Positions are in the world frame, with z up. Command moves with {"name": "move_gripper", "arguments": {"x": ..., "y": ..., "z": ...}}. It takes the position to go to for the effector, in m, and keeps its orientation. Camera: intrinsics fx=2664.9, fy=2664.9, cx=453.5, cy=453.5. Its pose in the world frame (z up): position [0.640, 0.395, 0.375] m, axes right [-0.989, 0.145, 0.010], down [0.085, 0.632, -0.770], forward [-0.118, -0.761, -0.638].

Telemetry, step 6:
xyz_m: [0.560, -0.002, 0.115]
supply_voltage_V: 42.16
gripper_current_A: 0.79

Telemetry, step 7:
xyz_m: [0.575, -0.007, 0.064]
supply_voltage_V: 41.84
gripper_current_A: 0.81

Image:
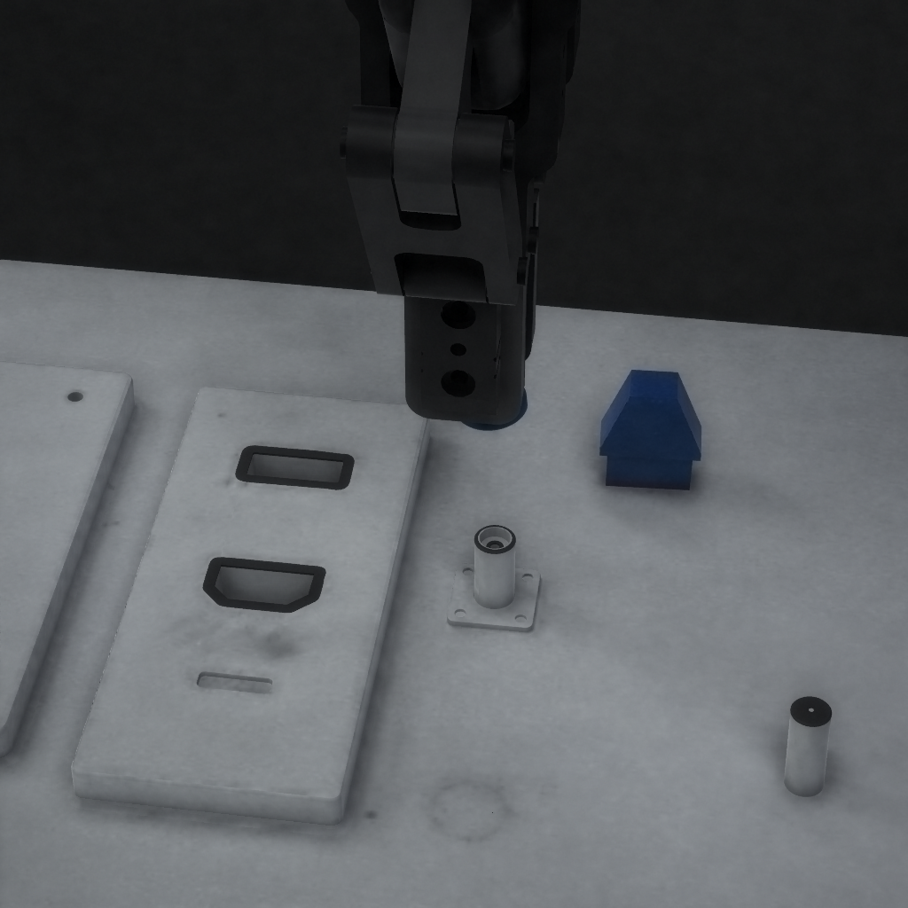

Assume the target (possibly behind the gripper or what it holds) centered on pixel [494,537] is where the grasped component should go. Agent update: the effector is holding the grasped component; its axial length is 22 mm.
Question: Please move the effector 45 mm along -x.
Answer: {"name": "move_gripper", "arguments": {"x": 0.530, "y": -0.007, "z": 0.064}}

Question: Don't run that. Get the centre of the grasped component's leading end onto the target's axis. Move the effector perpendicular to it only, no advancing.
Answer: {"name": "move_gripper", "arguments": {"x": 0.575, "y": 0.002, "z": 0.064}}
